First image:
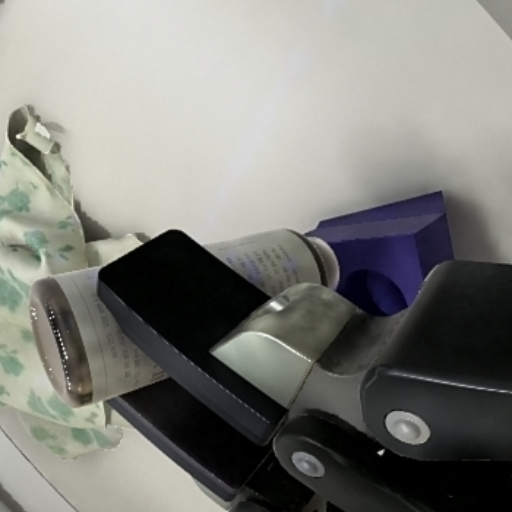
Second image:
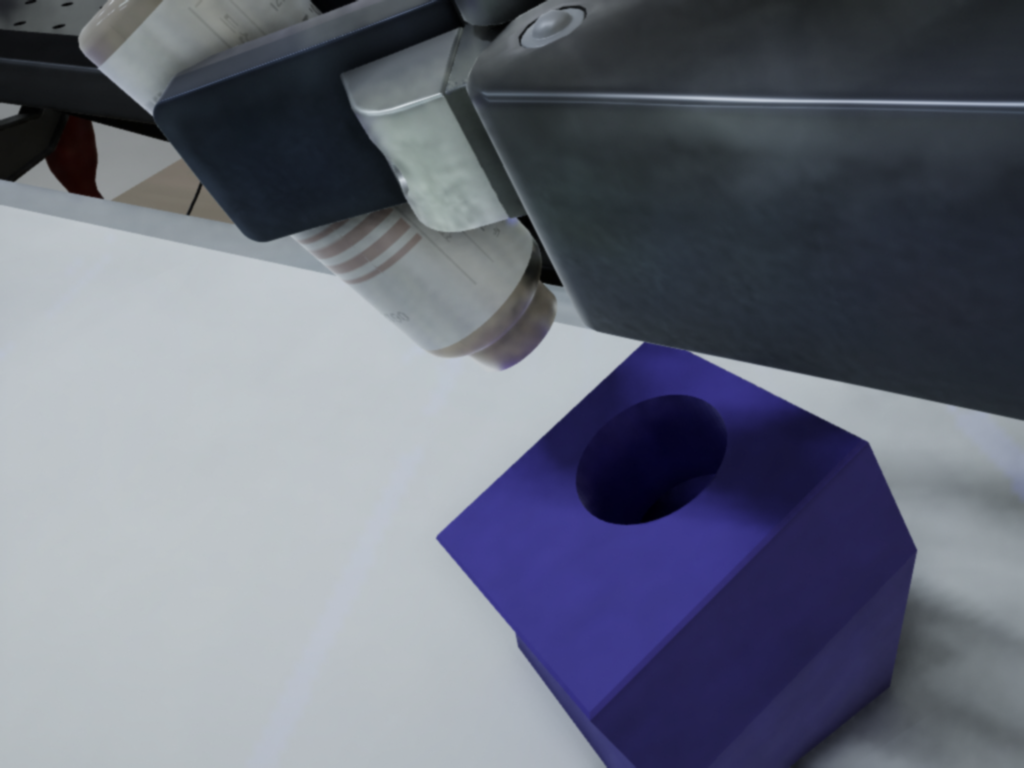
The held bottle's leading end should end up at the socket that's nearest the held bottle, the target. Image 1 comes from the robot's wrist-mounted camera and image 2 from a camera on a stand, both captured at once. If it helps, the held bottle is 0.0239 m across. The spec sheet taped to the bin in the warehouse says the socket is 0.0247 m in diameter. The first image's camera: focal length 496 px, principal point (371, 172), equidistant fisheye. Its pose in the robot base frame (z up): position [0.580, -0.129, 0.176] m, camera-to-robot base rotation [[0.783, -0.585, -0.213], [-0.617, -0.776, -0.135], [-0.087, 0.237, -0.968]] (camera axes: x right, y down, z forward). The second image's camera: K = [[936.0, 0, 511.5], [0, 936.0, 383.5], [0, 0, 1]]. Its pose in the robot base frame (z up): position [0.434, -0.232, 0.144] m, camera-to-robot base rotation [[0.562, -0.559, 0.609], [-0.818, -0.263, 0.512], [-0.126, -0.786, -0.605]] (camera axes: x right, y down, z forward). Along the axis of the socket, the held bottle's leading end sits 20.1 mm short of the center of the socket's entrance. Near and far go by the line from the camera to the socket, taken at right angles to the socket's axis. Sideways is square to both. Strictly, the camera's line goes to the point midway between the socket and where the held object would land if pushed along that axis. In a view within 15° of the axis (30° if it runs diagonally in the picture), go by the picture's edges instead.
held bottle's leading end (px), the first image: (315, 267)
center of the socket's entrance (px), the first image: (370, 308)
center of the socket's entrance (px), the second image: (648, 456)
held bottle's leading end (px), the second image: (516, 330)
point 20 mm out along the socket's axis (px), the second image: (589, 368)
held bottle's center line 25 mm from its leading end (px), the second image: (404, 223)
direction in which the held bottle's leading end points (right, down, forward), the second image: [0.64, 0.58, 0.51]
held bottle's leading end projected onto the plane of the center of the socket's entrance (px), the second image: (575, 413)
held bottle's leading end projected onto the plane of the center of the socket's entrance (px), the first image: (353, 246)

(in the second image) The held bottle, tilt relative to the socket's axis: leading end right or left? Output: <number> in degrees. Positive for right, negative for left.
+9

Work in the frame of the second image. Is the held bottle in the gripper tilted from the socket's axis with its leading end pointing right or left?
right

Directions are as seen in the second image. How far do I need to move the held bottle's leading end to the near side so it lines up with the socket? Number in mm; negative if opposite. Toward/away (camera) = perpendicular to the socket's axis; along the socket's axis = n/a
+19

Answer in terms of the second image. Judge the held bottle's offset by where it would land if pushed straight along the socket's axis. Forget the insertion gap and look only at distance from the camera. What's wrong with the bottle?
Too far from the camera.

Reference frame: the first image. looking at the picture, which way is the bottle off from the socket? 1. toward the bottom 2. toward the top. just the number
2

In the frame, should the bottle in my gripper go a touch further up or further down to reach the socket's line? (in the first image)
down
